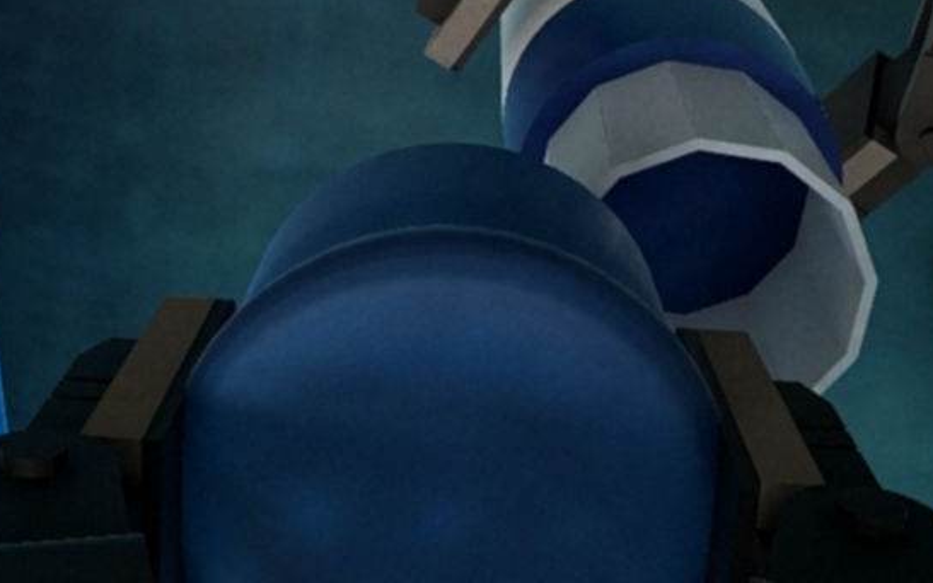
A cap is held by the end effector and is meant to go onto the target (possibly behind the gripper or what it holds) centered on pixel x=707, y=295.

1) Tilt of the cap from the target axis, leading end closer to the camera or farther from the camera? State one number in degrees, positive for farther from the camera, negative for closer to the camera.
1.7
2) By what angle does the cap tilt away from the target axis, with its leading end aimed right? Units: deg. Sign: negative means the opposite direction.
-1.1
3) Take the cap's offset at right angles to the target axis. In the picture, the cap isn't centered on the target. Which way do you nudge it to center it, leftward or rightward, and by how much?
Rightward, 29.3 mm
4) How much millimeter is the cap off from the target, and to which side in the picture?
29.3 mm to the left
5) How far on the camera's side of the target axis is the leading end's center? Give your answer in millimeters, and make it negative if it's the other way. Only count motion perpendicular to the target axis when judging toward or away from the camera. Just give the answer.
6.4
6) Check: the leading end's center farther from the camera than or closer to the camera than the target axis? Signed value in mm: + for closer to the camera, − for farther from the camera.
6.4
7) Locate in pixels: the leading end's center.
[452, 341]
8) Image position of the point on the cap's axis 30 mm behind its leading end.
[446, 476]
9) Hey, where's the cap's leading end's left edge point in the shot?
[249, 364]
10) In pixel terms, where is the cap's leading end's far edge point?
[479, 524]
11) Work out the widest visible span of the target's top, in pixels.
336 px
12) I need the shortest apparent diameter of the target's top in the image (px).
297 px
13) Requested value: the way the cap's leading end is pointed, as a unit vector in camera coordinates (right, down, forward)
[0.06, -0.30, 0.95]
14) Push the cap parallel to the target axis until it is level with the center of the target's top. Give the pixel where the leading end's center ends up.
[457, 273]
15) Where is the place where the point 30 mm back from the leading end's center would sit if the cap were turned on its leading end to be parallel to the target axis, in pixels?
[441, 485]
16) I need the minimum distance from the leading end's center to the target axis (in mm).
30.0 mm
